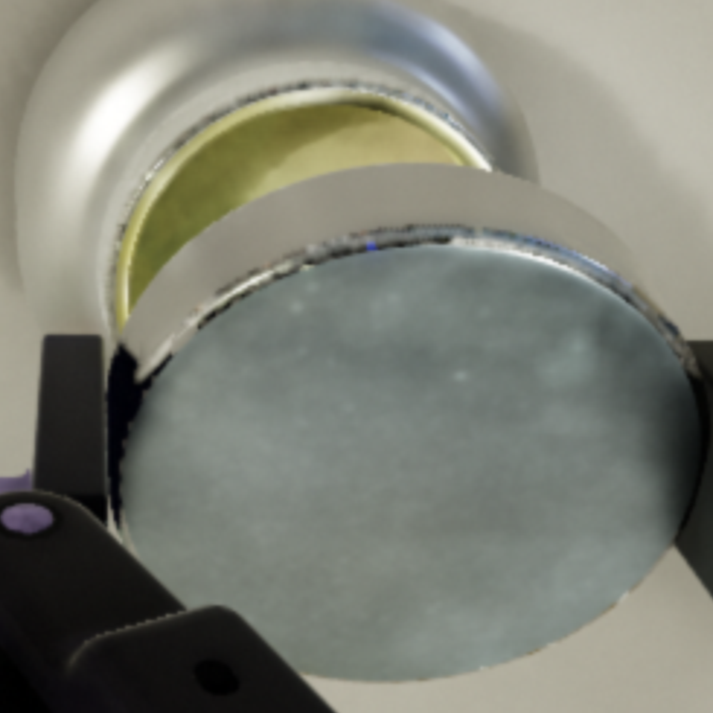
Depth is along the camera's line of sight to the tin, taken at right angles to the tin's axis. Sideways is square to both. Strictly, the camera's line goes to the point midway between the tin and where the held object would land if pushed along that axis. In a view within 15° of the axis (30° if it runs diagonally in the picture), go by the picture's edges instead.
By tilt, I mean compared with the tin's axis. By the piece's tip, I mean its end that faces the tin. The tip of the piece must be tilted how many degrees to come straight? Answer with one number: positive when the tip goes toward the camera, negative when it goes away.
-10°
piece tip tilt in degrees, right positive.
11
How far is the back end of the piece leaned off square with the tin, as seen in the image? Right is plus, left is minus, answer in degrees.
-11°
